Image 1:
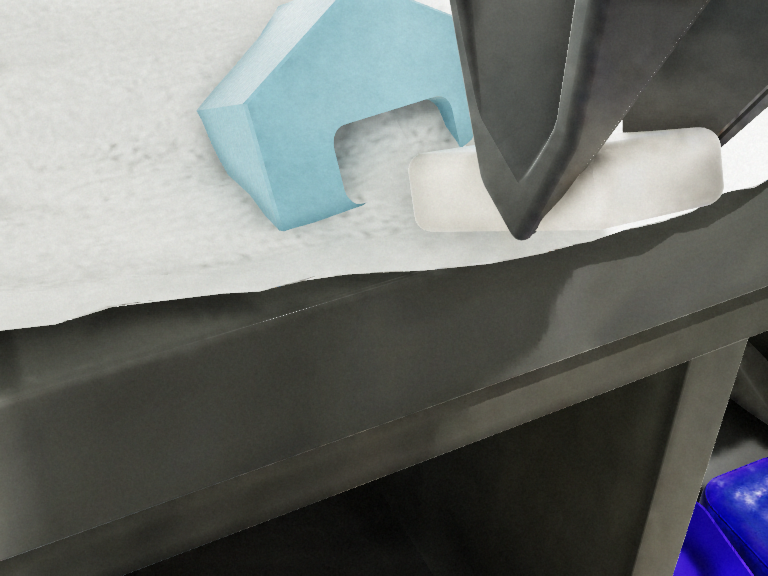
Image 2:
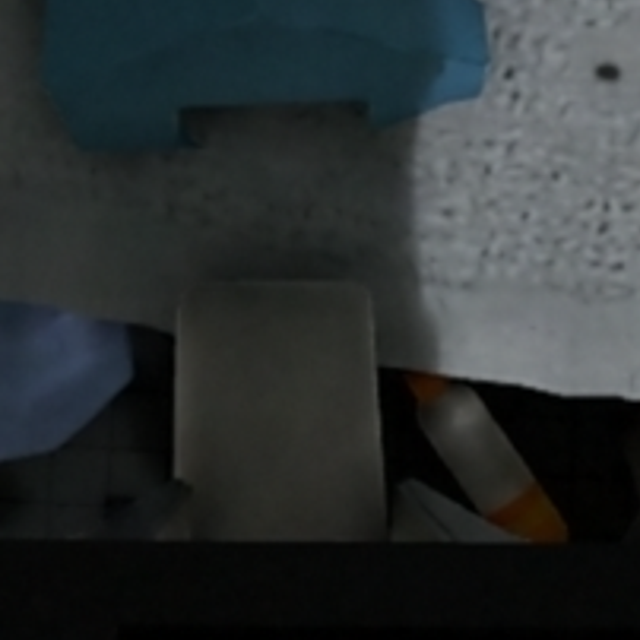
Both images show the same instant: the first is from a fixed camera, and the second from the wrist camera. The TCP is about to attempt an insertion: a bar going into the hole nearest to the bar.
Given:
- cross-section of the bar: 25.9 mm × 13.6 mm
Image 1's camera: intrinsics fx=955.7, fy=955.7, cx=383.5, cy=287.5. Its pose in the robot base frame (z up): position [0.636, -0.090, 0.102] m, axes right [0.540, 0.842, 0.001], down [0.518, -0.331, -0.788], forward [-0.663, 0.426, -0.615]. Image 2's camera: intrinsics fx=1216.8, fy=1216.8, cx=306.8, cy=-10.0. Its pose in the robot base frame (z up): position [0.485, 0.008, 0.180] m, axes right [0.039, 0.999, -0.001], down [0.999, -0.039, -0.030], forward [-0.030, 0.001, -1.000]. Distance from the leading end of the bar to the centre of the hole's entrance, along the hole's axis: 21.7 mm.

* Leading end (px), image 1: (465, 183)
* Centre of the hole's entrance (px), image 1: (399, 149)
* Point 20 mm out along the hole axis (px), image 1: (455, 147)
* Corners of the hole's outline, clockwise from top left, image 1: (328, 129), (448, 92), (465, 167), (349, 208)
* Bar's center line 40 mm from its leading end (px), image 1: (623, 176)
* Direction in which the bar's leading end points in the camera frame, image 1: [-0.49, -0.07, 0.87]
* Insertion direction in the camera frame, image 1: [-0.48, -0.11, 0.87]
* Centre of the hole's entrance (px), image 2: (271, 124)
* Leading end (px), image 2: (272, 289)
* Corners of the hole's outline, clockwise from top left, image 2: (165, 107), (372, 98), (370, 140), (179, 148)
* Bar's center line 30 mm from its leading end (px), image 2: (281, 527)
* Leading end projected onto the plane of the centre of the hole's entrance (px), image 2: (268, 140)
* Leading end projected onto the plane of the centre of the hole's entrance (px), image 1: (404, 181)
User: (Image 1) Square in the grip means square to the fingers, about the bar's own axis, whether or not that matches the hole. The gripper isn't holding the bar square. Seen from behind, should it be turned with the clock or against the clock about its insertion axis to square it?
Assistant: It should be turned against the clock.
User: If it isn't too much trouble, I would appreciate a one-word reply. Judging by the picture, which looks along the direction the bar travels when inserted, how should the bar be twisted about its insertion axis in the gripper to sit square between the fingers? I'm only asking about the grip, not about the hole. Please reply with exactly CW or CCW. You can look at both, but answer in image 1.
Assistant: CCW
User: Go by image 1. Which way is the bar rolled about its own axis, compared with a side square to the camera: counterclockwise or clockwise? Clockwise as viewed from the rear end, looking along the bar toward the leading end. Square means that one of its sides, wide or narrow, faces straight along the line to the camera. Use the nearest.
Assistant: Counterclockwise
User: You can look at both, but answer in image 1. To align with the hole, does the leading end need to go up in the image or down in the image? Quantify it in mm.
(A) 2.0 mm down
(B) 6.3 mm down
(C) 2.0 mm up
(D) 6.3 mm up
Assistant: D
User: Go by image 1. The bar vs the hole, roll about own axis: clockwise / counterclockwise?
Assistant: Clockwise
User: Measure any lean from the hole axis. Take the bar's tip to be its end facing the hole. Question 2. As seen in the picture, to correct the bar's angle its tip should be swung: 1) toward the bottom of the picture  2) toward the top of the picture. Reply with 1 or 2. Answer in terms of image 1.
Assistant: 2
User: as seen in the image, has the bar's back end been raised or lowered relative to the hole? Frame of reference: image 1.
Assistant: it's been raised.
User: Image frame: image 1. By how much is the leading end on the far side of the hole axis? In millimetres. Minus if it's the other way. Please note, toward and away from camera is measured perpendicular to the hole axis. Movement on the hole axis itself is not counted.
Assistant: +1.1
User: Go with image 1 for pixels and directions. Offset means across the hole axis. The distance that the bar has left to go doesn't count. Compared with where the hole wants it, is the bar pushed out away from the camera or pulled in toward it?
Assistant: Pushed out
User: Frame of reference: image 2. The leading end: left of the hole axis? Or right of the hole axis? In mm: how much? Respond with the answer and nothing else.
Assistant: Left, 0.5 mm
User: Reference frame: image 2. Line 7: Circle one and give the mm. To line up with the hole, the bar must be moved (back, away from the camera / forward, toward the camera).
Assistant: Forward, toward the camera, 6.3 mm
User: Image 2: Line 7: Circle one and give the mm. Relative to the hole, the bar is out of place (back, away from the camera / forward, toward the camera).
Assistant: Back, away from the camera, 6.3 mm
